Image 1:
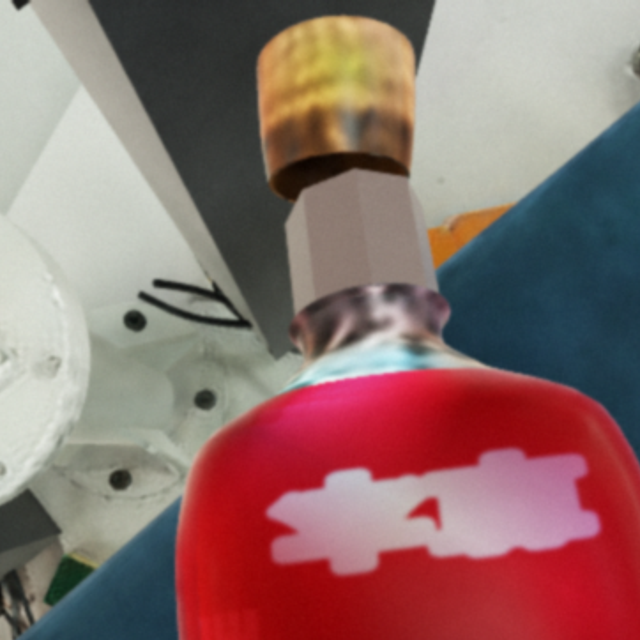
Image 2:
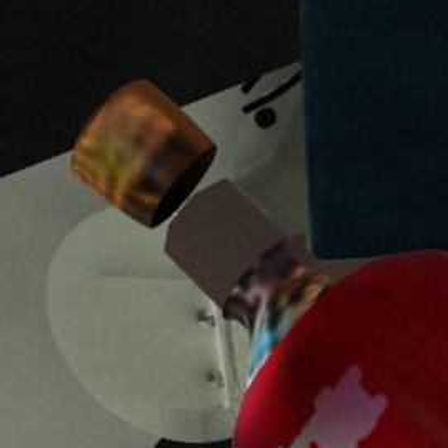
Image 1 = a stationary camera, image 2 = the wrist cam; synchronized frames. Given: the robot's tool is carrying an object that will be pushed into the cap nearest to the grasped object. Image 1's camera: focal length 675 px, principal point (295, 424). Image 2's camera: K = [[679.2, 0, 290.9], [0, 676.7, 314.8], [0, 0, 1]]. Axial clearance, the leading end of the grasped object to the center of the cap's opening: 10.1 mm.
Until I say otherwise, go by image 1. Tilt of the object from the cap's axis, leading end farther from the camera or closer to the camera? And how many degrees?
17 deg farther
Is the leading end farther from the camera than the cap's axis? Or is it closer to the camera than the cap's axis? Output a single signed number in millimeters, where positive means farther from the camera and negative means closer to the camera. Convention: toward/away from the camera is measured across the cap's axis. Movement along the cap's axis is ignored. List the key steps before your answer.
Image 1: leading end at (353, 215), cap at (338, 181)
Image 2: leading end at (202, 218), cap at (183, 187)
Let g be the gap along the axis, d the offset away from image 1's camera, and s the offset to the right in image 1
s ≈ 2.6 mm
In image 1 it looks 5.8 mm out along the axis: 0.93 g + 0.37 d = 5.8
In image 2 it looks 2.9 mm across the axis (down is positive): -0.53 d - 0.85 s = 2.9
Solving: g = 10.1 mm, d = -9.6 mm
Answer: -9.6
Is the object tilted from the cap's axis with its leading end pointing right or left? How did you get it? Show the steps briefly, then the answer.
Leading end at (353, 215)
50 mm back along its center line: (390, 482)
If it were straight, that would be at (362, 491)
The difference has a component of 26.3 px right
At about 5.99 px/mm, that's 26.3 / 5.99 = 4.4 mm
Its rear end leans asin(4.4 / 50) = 5° that way, so its leading end points left
Answer: left
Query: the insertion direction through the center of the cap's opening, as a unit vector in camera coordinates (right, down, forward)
[-0.03, -1.00, 0.03]
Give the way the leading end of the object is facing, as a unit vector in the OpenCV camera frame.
[-0.09, -0.94, 0.33]
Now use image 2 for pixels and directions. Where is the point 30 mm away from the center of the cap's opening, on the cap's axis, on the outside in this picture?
(273, 261)
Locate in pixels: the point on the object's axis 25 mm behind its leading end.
(272, 286)
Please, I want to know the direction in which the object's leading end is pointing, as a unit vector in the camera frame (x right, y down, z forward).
[-0.69, -0.68, 0.24]
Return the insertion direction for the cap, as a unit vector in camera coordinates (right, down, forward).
[-0.77, -0.63, -0.05]
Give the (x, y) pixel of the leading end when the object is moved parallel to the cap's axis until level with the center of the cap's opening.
(170, 192)
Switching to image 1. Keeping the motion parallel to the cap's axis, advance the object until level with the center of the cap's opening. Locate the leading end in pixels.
(352, 160)
